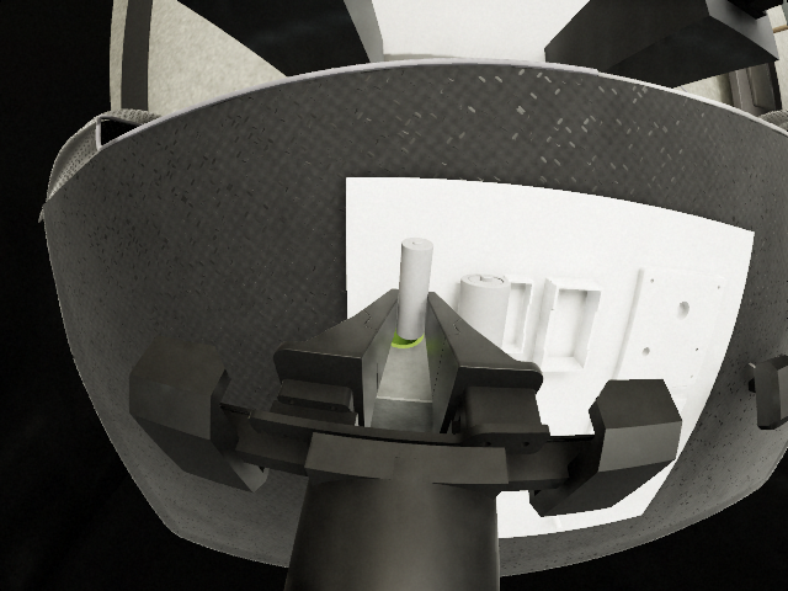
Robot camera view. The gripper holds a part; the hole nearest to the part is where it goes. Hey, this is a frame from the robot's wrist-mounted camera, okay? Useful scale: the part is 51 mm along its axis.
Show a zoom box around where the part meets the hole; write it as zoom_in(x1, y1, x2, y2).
zoom_in(320, 230, 520, 430)
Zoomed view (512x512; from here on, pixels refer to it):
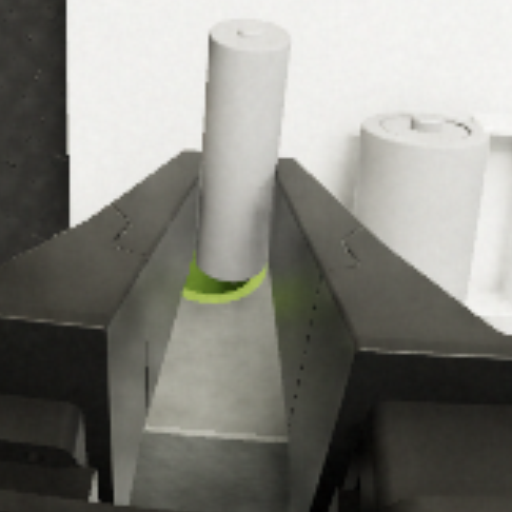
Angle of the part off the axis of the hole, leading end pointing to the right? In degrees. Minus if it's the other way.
-1
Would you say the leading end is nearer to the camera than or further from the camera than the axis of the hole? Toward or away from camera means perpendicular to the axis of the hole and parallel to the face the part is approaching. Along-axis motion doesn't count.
nearer
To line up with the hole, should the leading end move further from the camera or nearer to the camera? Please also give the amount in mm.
10.1 mm further
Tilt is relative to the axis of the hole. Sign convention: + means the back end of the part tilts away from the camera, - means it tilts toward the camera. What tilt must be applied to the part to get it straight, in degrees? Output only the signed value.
-5
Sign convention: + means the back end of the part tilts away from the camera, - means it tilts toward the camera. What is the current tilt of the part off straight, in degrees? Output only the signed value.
+5
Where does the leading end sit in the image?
[230, 261]
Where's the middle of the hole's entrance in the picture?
[211, 262]
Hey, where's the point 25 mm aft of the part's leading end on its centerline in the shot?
[240, 156]
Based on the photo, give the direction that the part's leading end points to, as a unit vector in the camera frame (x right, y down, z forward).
[-0.05, 0.85, 0.52]
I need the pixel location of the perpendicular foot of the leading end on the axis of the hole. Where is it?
[212, 228]
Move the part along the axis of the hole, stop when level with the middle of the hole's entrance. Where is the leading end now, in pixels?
[227, 296]
